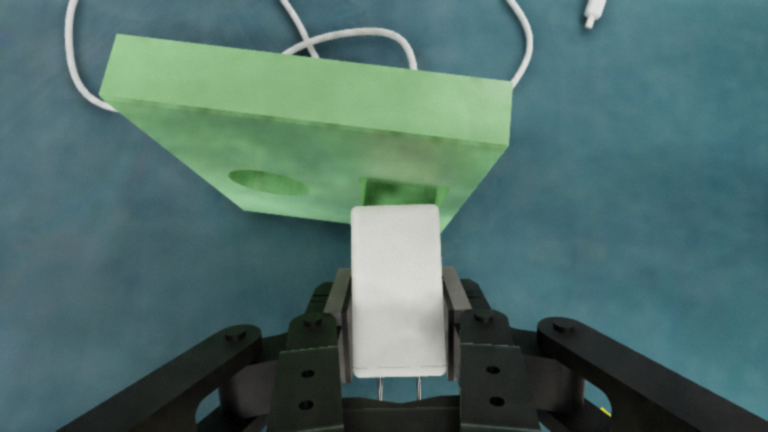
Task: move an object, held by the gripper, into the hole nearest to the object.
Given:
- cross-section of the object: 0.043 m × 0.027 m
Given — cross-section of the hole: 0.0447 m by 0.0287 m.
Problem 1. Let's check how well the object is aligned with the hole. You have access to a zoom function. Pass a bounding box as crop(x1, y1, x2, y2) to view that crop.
crop(260, 102, 590, 432)
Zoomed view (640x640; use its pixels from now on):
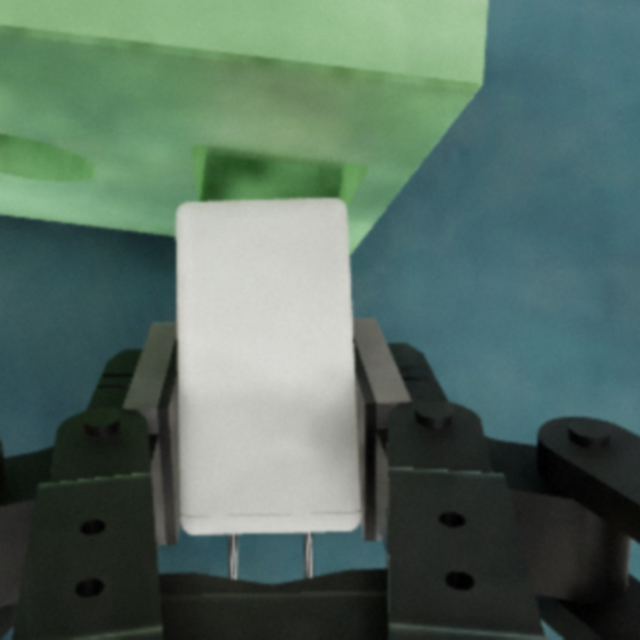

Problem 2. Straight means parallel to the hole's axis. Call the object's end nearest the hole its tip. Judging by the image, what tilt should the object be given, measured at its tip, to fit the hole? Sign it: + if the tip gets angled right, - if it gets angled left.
8.6°

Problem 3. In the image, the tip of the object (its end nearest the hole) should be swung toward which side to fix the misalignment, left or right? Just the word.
right
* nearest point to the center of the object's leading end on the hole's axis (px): [269, 221]

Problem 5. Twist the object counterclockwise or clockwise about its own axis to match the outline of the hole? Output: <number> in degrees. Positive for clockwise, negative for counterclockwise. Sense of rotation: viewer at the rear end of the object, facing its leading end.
1.8

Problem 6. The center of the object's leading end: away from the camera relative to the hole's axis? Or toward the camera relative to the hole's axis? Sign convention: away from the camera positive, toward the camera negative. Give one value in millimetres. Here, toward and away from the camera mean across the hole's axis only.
-1.7
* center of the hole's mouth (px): [272, 190]
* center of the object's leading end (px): [260, 218]
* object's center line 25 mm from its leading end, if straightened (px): [243, 357]

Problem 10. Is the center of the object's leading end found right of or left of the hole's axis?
left

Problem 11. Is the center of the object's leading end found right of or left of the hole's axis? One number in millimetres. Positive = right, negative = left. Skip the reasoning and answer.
-1.6

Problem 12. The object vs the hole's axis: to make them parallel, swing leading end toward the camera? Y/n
no

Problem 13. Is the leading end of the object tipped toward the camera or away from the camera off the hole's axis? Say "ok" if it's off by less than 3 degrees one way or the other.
toward
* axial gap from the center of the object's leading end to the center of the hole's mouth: 6.0 mm
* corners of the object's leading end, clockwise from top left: [175, 200], [347, 195], [325, 232], [195, 236]
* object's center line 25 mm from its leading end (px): [264, 359]
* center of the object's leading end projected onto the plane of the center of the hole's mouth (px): [264, 186]
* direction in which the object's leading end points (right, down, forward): [-0.03, -0.99, 0.15]
